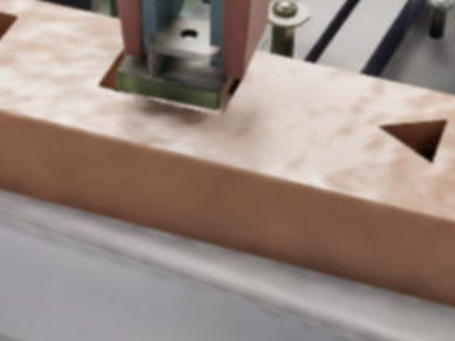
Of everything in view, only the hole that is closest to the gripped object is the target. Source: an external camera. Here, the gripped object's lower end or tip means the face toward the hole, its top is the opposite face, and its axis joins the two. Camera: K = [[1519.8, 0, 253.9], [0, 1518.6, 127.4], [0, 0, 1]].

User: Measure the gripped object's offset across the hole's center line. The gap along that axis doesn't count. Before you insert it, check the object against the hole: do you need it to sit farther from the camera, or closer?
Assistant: Farther
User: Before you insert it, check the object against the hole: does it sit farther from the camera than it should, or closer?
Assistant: Closer
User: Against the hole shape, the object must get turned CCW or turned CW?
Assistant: CW
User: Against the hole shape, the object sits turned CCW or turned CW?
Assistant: CCW
